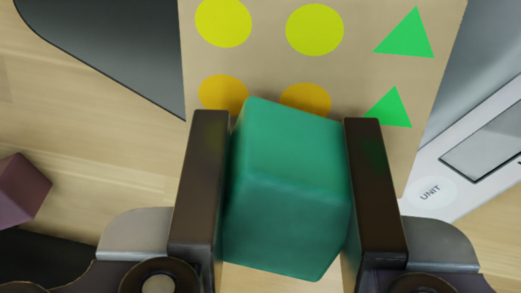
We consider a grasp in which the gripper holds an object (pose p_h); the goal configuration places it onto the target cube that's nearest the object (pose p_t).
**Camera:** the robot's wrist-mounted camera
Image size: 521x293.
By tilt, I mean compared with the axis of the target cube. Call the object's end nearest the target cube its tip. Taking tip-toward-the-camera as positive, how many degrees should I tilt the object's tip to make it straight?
2 degrees

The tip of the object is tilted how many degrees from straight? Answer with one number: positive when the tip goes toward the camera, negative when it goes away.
-2°

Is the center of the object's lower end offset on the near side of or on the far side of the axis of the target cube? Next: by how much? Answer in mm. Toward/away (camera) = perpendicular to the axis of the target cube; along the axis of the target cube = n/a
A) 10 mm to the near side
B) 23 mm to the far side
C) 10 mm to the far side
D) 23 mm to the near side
C

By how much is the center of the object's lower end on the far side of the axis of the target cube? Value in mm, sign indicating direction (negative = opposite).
10

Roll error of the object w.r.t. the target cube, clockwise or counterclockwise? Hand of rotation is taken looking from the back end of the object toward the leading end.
clockwise

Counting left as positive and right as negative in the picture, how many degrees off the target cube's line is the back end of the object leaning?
-5°

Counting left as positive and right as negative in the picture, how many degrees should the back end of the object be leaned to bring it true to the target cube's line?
5°

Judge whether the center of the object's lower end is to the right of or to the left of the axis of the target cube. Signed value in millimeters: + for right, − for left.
-4

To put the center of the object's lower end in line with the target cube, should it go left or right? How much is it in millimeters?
right, 4 mm

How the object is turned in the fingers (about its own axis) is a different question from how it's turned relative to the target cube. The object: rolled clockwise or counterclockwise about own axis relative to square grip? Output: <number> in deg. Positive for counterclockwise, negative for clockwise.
-18
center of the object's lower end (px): (282, 150)
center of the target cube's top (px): (305, 104)
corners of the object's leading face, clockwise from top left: (247, 90), (357, 124), (311, 200), (213, 174)
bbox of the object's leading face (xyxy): [213, 90, 357, 200]
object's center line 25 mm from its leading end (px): (284, 233)
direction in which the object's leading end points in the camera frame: [0.02, -0.64, 0.77]
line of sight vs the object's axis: 40°
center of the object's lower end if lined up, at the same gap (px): (304, 118)
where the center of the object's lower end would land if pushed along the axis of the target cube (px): (284, 135)
